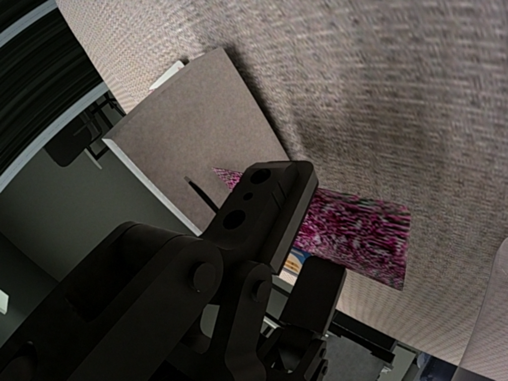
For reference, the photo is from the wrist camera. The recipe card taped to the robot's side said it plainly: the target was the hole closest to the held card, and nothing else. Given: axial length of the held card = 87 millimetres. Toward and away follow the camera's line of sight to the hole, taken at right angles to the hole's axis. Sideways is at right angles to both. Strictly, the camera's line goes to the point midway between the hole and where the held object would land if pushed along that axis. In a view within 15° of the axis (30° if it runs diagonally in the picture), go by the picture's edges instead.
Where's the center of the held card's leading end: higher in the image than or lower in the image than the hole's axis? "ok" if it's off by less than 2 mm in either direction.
Higher
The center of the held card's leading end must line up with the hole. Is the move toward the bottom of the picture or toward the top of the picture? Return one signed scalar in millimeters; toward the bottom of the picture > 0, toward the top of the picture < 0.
10.1
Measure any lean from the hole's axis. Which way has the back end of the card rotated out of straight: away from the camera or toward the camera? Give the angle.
Away from the camera, 3°
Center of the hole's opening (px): (222, 216)
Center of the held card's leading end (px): (239, 203)
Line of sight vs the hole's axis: 38°
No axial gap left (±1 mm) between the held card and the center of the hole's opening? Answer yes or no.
No
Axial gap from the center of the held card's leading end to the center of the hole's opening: 10.8 mm
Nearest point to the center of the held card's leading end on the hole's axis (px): (233, 221)
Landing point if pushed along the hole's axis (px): (228, 199)
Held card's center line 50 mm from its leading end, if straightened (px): (317, 230)
